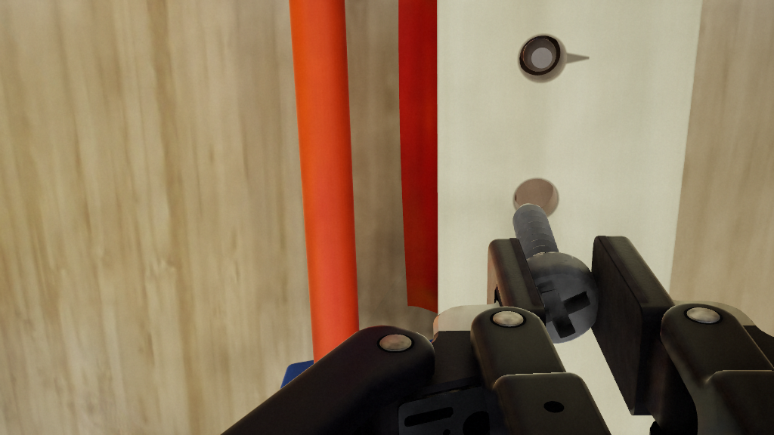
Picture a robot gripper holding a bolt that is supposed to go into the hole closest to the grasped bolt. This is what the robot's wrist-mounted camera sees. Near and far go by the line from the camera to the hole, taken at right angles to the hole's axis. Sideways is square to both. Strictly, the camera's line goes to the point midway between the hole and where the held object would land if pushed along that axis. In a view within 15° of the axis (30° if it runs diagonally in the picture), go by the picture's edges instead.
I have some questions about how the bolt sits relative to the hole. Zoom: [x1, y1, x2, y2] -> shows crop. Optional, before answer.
[460, 130, 610, 280]
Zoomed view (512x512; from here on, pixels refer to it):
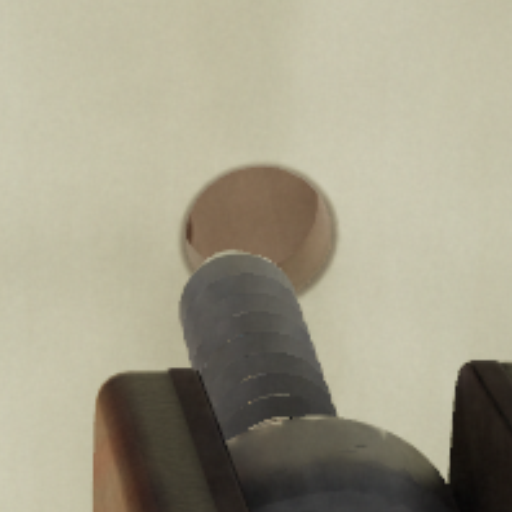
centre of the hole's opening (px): x=258, y=237
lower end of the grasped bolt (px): x=230, y=282
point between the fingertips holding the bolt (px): x=313, y=499
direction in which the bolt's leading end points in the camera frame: [0.04, -0.42, 0.91]
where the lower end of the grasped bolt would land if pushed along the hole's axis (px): x=213, y=227
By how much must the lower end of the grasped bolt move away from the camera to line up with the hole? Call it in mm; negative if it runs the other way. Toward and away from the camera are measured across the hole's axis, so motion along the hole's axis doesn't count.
2
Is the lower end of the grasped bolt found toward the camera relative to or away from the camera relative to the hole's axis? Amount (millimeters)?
toward, 2 mm
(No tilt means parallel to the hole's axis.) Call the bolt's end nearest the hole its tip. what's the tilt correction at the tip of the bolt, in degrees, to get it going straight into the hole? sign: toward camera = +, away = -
-4.0°
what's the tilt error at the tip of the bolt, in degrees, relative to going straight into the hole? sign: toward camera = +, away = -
+4.0°
